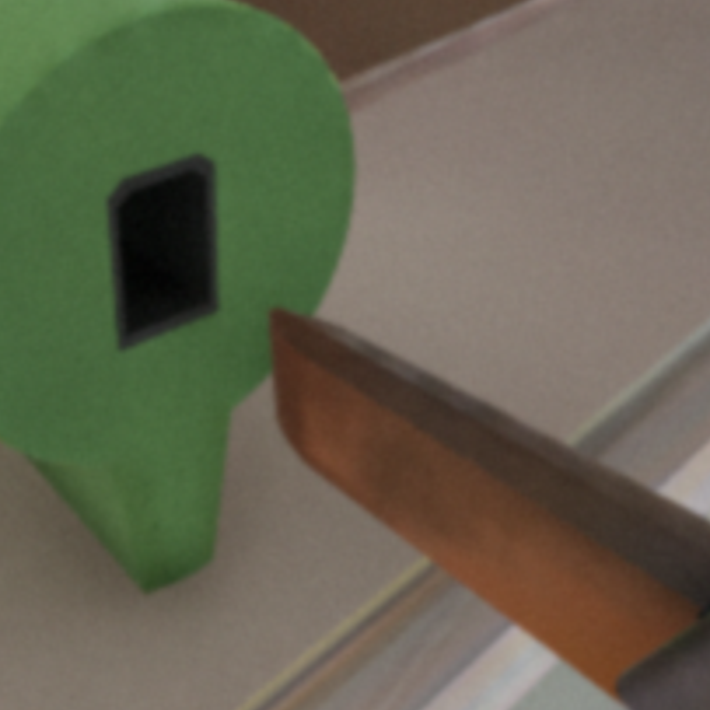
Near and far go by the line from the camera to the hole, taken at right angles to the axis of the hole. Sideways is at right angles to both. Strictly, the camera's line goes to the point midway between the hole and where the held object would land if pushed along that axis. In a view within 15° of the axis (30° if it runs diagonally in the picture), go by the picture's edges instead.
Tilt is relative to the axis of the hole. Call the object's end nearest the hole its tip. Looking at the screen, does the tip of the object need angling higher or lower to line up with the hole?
Higher
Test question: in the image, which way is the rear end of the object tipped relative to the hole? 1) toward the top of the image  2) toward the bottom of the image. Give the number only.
1
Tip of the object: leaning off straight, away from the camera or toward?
Away
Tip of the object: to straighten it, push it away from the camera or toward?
Toward
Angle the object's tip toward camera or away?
toward
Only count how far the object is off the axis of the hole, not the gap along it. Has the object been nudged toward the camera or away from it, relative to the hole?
Away from it
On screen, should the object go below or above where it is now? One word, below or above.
above
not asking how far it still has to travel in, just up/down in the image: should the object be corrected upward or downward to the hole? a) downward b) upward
b
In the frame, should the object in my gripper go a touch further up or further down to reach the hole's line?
up
